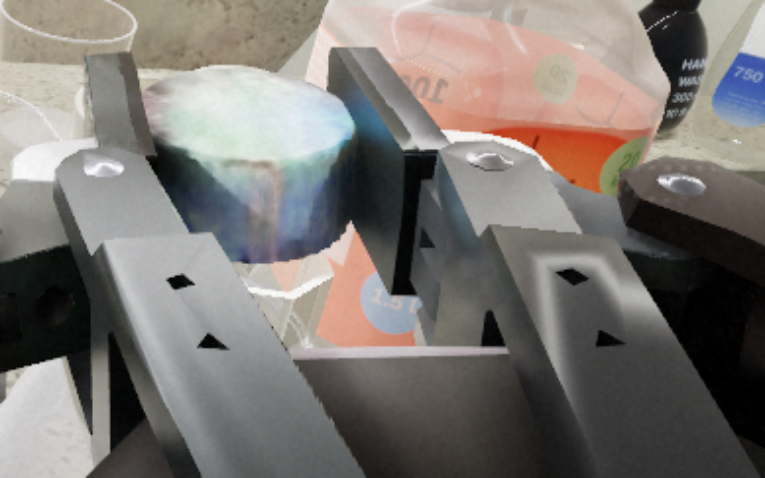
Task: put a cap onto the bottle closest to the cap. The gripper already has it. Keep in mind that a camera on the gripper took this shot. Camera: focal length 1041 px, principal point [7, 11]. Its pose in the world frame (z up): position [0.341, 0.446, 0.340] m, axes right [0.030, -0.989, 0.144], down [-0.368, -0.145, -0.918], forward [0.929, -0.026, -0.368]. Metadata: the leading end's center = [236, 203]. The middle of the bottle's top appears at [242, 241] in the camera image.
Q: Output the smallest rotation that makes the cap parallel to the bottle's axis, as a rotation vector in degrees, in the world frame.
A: [10, -1, 0]
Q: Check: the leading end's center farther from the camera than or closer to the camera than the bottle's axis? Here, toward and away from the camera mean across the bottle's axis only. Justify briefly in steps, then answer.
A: Leading end at [236, 203], bottle at [242, 241]
Gap along the axis ≈ 5.3 mm
Pushed straight on, it lands at [229, 232]
Its miss has a component of 4.6 px farther from the camera
Scale that way ≈ 3.31 px/mm
Offset = 4.6 / 3.31 = 1.4 mm
=> farther
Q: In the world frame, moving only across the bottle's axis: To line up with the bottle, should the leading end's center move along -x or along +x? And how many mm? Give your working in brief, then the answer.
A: Move right ≈ 2.3 mm, along [-0.30, -0.95, 0.00]
Move farther from the camera ≈ -1.4 mm, along [0.95, -0.30, 0.00]
x: 2.3 × -0.3 + -1.4 × 0.95 = -2.0 mm
=> -x, 2.0 mm
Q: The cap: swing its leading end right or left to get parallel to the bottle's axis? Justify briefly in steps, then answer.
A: Leading end at [236, 203]
10 mm back along its center line: [240, 145]
If it were straight, that would be at [251, 147]
The difference has a component of 11.3 px left
At about 6.81 px/mm, that's 11.3 / 6.81 = 1.7 mm
Its tail end leans asin(1.7 / 10) = 10° that way, so its leading end points right
=> left
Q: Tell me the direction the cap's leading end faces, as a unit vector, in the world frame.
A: [-0.02, -0.17, -0.99]
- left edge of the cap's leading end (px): [129, 187]
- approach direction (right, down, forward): [-0.14, 0.92, 0.37]
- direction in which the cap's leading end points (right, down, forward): [0.02, 0.94, 0.35]
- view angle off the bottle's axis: 59 degrees
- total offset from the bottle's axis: 2.7 mm
